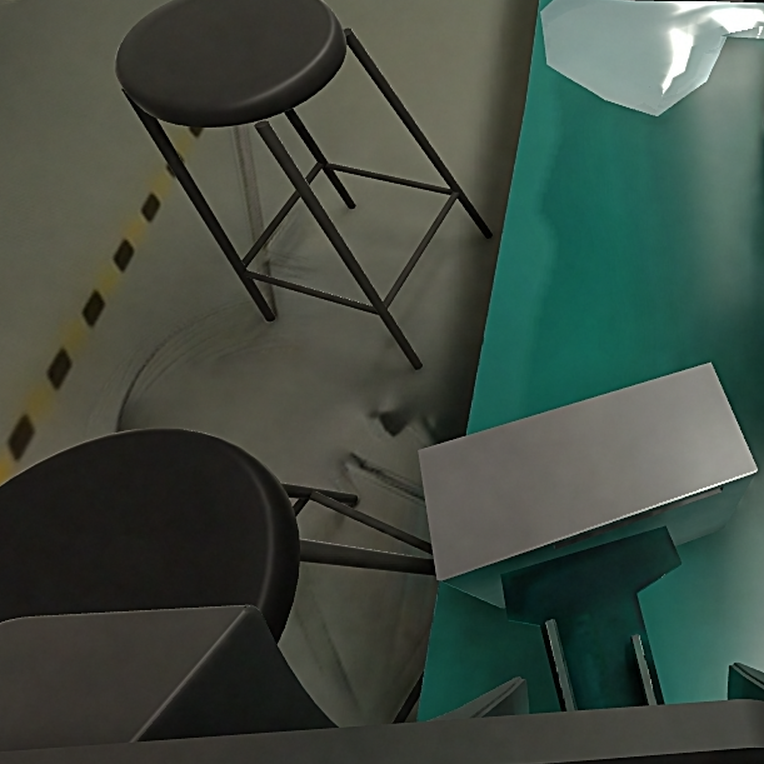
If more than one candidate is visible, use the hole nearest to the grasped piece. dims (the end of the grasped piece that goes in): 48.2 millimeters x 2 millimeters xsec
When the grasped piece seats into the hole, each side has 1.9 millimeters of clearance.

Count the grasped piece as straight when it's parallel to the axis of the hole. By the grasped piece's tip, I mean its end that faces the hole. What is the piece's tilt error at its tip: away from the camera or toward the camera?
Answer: The tip is off by 4° away from the camera.
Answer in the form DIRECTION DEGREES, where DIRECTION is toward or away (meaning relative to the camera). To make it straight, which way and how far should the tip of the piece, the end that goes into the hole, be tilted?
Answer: toward 4
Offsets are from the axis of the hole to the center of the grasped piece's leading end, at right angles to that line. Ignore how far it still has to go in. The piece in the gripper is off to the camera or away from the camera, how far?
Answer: To the camera, 3 mm.
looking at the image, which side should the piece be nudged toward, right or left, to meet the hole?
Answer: right
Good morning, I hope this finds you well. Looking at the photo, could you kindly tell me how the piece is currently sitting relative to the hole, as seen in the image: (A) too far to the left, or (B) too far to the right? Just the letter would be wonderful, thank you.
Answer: A
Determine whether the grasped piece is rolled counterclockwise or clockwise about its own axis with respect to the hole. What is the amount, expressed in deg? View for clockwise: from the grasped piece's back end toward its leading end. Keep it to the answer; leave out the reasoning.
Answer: 3° clockwise
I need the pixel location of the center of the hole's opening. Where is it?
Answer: (640, 517)
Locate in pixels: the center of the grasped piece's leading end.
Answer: (585, 547)
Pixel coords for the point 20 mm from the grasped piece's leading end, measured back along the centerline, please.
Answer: (604, 622)
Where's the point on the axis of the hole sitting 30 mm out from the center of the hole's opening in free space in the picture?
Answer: (675, 625)
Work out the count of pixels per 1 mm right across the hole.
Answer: 3.4
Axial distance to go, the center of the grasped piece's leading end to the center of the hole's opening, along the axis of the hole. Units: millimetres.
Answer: 3 mm
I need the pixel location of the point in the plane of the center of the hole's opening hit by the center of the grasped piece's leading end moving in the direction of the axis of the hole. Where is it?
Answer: (582, 536)
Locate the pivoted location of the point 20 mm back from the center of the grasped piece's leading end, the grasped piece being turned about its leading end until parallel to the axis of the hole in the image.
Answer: (605, 622)
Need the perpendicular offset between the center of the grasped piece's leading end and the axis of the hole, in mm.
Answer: 18
